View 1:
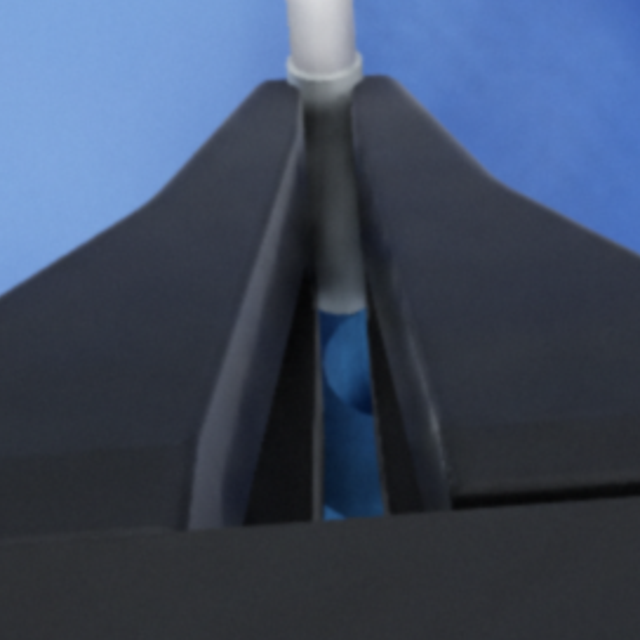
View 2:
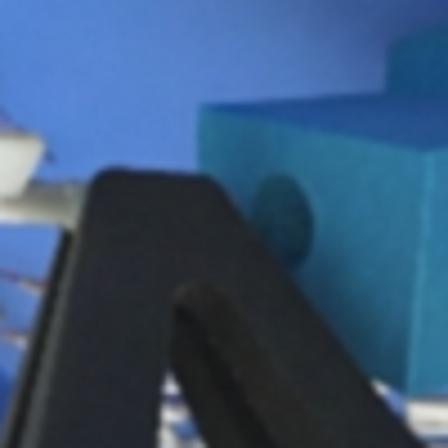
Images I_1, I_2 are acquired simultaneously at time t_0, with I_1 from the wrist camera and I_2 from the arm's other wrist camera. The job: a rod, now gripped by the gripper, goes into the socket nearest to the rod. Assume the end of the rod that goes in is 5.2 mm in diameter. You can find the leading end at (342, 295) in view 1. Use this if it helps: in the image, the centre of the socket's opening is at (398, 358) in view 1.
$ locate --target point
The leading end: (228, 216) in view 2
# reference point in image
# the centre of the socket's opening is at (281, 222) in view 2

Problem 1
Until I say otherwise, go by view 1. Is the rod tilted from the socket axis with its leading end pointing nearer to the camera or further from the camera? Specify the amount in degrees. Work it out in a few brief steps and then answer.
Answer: Leading end at (342, 295)
20 mm back along its center line: (325, 61)
If it were straight, that would be at (327, 100)
The difference has a component of 44.9 px further from the camera
At about 10.16 px/mm, that's 44.9 / 10.16 = 4.4 mm
Its rear end leans asin(4.4 / 20) = 13° that way, so its leading end points nearer to the camera
So: 13 degrees nearer

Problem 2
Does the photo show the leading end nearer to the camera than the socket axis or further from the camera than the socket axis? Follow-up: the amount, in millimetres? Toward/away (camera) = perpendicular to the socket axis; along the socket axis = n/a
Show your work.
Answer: View 1: leading end at (342, 295), socket at (398, 358)
View 2: leading end at (228, 216), socket at (281, 222)
Let g be the gap along the axis, d the offset away from view 1's camera, and s the offset to the right in view 1
s ≈ -3.8 mm
In view 1 it looks 4.8 mm out along the axis: 0.64 g + 0.77 d + 0.01 s = 4.8
In view 2 it looks -1.6 mm across the axis (down is positive): -0.93 d - 0.38 s = -1.6
Solving: g = 3.6 mm, d = 3.3 mm
So: 3.3 mm further

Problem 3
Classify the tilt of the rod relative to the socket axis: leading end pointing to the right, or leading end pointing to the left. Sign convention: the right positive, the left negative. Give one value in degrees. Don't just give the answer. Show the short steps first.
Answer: Leading end at (342, 295)
20 mm back along its center line: (325, 61)
If it were straight, that would be at (327, 100)
The difference has a component of 0.7 px to the left
At about 14.66 px/mm, that's 0.7 / 14.66 = 0.0 mm
Its rear end leans asin(0.0 / 20) = 0° that way
So: 0

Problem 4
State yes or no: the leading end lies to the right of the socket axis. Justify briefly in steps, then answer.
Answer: Leading end at (342, 295), socket at (398, 358)
Gap along the axis ≈ 3.6 mm
Pushed straight in, it lands at (345, 327)
Its miss has a component of 51.3 px to the left
Scale that way ≈ 13.51 px/mm
Offset = 51.3 / 13.51 = 3.8 mm
So: no
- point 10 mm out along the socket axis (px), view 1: (393, 268)
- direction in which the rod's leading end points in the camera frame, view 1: [0.03, 0.85, 0.53]
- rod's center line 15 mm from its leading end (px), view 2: (107, 206)
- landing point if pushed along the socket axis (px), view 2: (253, 212)
